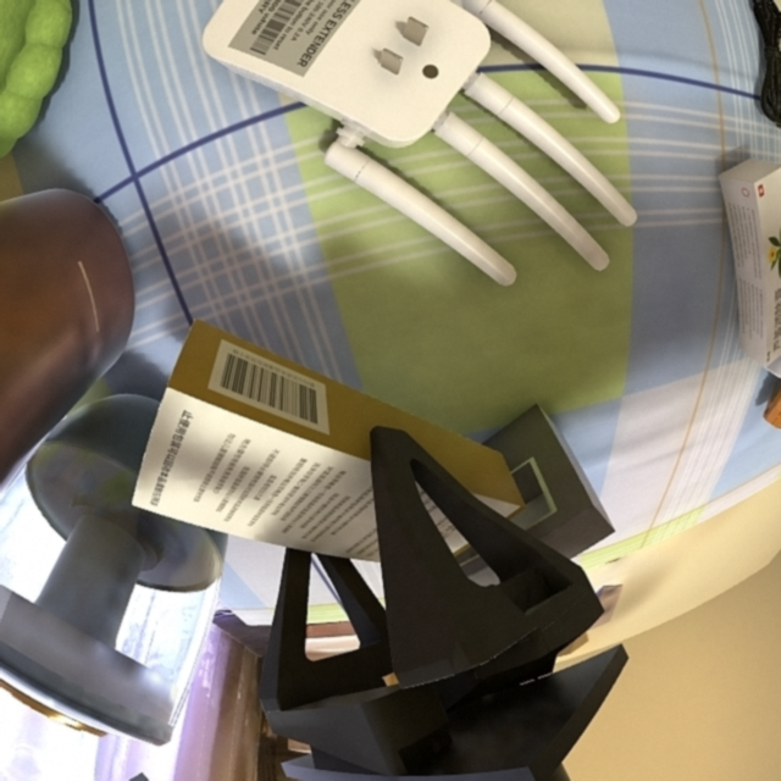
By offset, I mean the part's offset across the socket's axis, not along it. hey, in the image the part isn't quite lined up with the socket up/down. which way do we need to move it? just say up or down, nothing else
up
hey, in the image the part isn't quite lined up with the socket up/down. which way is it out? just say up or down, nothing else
down
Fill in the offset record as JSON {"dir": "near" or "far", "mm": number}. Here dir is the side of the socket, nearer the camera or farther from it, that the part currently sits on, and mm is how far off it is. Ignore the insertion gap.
{"dir": "far", "mm": 5}
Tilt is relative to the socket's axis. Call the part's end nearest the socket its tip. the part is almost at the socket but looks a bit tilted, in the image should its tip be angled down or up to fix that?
its tip should be angled down.
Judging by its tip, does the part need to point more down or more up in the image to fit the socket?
down
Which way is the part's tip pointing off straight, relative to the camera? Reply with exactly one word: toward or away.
away
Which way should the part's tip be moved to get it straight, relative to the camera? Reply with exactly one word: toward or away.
toward
